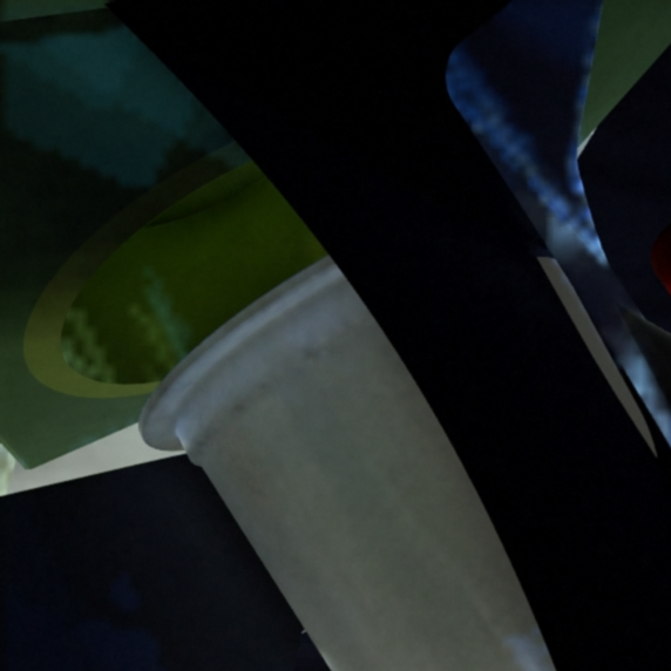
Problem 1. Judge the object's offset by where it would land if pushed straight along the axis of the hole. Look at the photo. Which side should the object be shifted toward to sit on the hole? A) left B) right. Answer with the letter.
A

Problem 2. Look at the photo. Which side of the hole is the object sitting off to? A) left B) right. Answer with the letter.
B

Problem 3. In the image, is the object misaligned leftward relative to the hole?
No

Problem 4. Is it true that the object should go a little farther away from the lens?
Yes
